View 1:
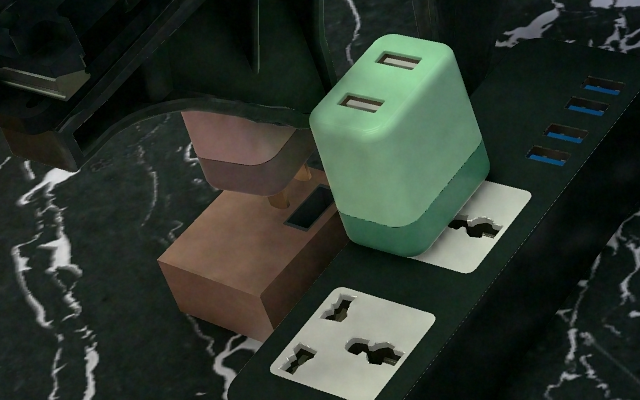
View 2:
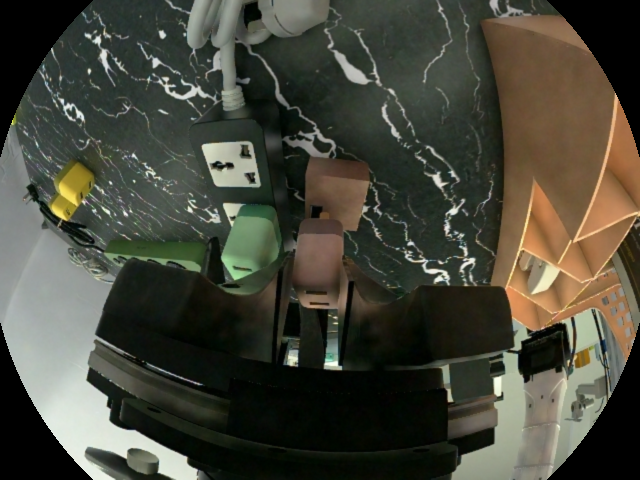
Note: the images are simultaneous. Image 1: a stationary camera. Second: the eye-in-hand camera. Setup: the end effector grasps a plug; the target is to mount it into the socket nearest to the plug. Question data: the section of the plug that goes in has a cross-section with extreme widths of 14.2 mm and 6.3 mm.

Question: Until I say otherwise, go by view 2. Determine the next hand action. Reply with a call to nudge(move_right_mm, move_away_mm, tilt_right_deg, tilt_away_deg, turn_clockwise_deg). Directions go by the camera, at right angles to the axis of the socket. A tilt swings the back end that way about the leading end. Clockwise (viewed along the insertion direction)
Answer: nudge(-7.3, 0.1, -1, -2, 8)

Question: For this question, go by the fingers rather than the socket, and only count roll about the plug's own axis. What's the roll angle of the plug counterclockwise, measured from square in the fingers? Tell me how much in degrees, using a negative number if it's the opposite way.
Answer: 6
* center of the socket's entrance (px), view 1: (313, 207)
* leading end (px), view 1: (292, 193)
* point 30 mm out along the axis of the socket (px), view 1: (284, 129)
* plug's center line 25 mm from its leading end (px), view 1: (267, 126)
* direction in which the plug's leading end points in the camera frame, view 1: [0.27, 0.75, 0.60]
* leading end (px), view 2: (325, 218)
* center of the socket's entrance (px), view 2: (315, 214)
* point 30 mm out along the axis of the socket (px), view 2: (310, 247)
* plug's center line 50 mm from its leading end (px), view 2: (319, 281)
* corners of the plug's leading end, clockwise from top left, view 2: (320, 212), (329, 212), (330, 224), (321, 224)
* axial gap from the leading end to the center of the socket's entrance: 0.003 m
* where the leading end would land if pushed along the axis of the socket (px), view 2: (325, 215)
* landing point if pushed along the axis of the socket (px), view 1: (294, 200)

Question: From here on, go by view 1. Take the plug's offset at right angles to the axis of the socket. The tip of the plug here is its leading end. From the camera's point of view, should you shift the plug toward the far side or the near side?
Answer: The near side

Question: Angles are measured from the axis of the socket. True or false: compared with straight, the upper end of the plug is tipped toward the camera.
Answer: False
